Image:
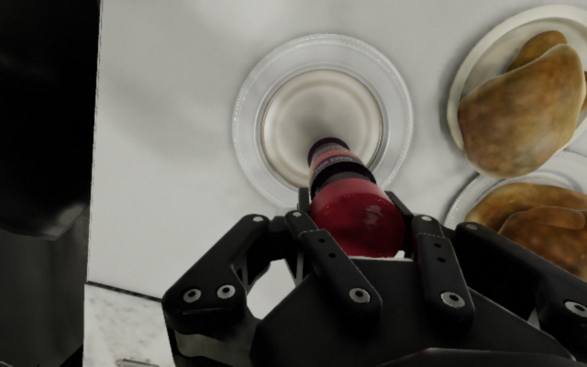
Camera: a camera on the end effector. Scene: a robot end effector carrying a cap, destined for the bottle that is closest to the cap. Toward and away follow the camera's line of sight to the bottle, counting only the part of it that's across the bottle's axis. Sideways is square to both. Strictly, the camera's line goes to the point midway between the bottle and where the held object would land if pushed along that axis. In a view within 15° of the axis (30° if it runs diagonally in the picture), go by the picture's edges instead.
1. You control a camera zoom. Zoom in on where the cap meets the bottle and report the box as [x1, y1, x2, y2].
[260, 110, 420, 270]
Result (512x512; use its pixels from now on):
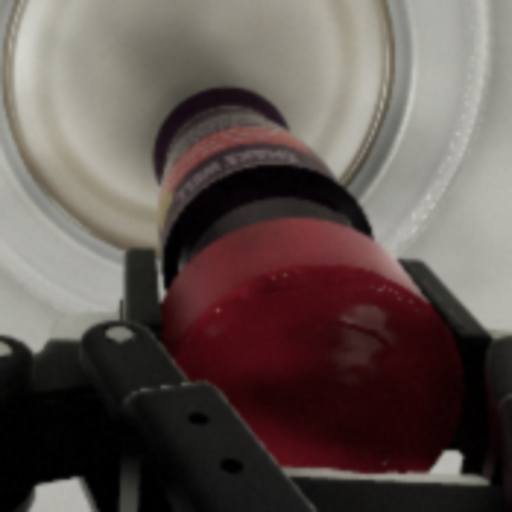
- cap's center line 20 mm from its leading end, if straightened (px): [308, 403]
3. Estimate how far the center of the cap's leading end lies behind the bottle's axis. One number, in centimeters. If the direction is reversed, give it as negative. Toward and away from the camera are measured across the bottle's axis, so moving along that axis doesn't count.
-0.44
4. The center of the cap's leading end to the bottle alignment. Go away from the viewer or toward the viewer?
away
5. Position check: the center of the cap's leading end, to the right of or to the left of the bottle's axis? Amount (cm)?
left, 0.24 cm
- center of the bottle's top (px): [276, 287]
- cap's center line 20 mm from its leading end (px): [309, 403]
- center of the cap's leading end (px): [285, 342]
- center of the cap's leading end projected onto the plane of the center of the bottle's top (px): [259, 274]
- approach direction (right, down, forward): [0.02, -0.37, 0.93]
